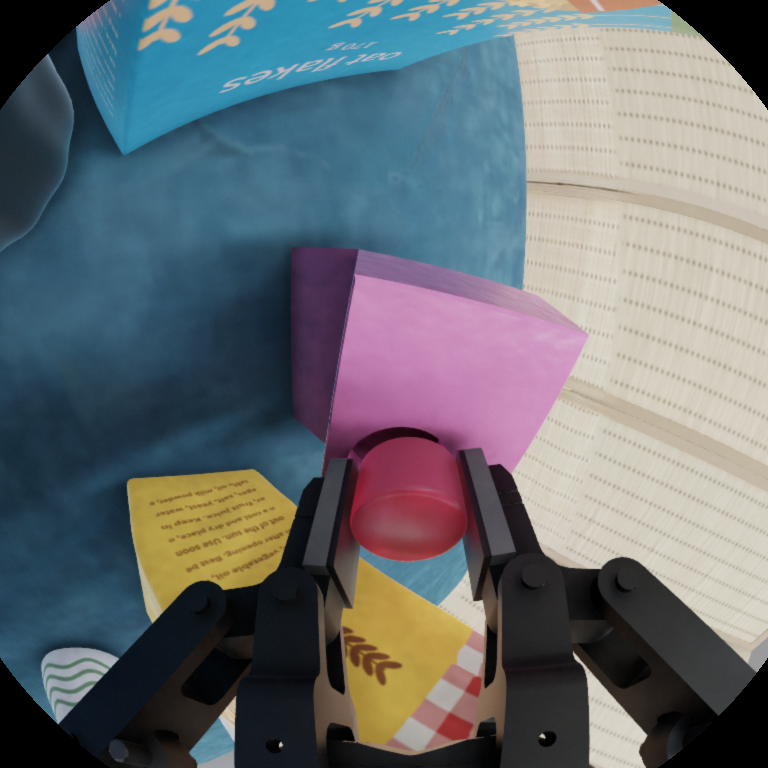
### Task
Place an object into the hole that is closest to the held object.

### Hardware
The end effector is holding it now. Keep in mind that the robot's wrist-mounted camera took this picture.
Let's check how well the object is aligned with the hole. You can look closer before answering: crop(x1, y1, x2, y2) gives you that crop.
crop(300, 350, 540, 590)
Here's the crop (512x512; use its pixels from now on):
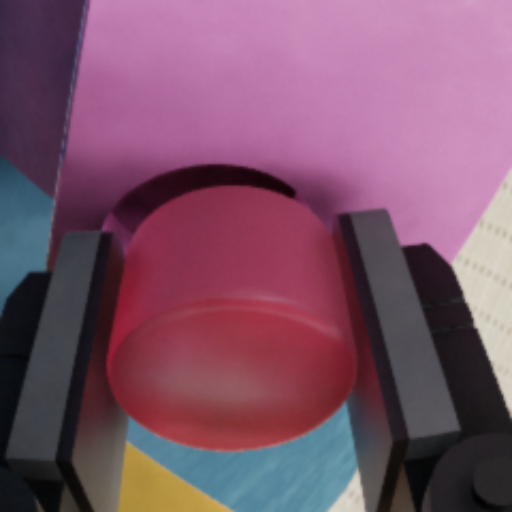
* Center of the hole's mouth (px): (208, 245)
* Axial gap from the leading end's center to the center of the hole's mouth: 5.5 mm
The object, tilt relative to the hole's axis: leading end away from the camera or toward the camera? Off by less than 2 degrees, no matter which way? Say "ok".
Away
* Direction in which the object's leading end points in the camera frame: [0.06, -0.41, 0.91]
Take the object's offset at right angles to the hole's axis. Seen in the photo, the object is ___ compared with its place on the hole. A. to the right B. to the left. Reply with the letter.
A
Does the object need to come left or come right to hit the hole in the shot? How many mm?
Left, 2.8 mm
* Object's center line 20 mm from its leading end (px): (231, 383)
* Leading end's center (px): (231, 273)
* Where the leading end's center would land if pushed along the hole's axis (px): (228, 244)
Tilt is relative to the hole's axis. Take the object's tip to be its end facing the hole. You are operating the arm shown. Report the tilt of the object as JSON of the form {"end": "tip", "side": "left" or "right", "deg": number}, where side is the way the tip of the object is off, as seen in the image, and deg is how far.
{"end": "tip", "side": "right", "deg": 4.8}
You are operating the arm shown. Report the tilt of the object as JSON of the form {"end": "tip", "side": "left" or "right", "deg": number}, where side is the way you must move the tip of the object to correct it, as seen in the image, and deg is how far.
{"end": "tip", "side": "left", "deg": 4.8}
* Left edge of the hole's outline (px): (102, 256)
